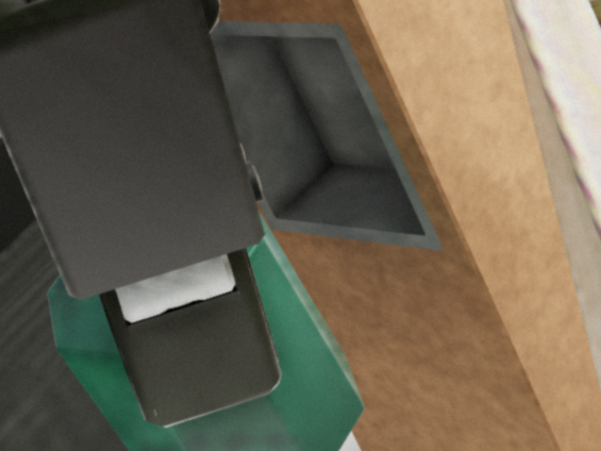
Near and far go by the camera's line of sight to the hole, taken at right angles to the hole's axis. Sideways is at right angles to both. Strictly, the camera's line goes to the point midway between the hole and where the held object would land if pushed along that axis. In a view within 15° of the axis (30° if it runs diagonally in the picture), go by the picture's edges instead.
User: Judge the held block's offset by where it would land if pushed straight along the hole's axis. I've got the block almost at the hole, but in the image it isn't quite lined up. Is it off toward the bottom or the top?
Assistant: bottom
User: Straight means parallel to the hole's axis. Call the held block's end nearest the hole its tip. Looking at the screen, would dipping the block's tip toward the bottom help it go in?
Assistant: Yes
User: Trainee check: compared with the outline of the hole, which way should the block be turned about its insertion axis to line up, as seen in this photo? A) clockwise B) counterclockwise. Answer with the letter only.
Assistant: B
